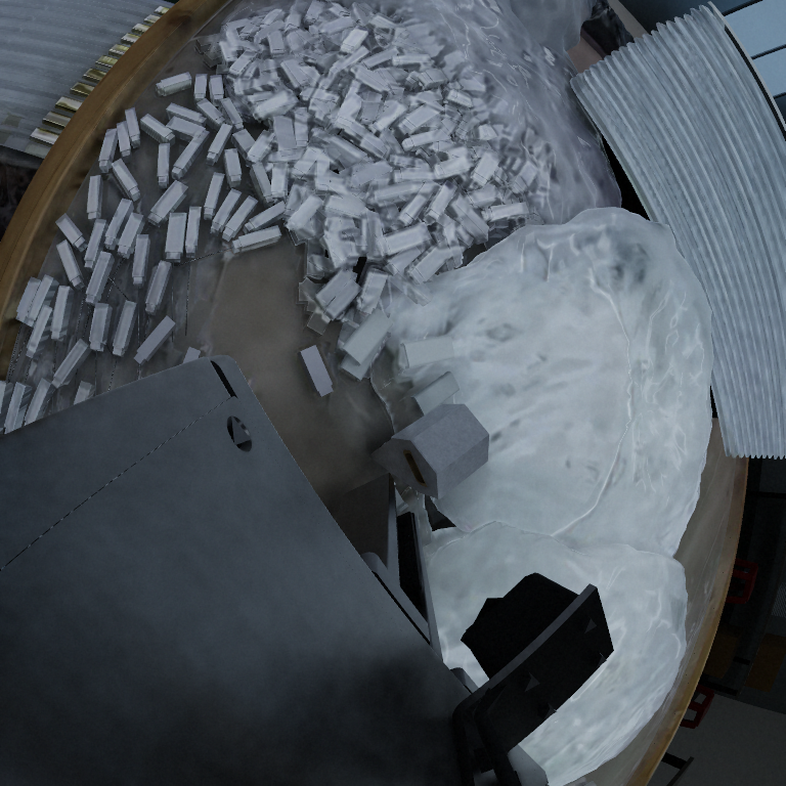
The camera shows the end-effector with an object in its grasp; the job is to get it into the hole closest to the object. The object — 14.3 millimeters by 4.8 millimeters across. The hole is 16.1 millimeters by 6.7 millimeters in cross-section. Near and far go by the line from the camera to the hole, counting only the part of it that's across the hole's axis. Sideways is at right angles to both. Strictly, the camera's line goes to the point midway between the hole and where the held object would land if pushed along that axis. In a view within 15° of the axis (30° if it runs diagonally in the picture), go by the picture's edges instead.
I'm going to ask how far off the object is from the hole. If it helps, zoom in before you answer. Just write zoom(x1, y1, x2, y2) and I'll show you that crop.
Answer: zoom(350, 410, 460, 520)
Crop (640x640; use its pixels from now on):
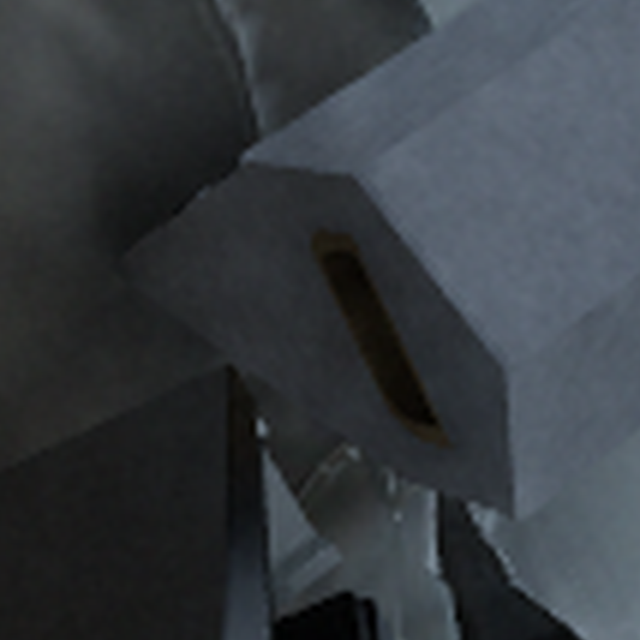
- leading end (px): (287, 483)
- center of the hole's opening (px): (376, 338)
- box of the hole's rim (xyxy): [324, 250, 438, 429]
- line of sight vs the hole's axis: 68°
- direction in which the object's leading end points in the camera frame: [0.78, -0.51, 0.37]
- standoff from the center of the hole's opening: 11 mm
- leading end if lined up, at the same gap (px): (264, 416)
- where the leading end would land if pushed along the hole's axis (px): (397, 405)
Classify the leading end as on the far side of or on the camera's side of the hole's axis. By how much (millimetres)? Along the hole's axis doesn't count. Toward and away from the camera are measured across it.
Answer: far side, 5 mm
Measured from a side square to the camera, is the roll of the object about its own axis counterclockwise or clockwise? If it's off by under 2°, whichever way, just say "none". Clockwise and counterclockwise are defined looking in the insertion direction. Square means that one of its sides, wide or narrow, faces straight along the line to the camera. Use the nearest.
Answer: clockwise
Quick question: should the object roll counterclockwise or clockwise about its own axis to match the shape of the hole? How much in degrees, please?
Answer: clockwise, 1°
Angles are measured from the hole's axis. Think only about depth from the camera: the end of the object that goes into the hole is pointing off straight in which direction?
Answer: Toward the camera
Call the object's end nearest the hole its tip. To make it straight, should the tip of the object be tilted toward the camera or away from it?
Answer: The tip should be tilted 4° away from the camera.
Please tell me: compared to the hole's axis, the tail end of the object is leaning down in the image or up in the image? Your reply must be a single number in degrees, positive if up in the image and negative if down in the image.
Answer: -2
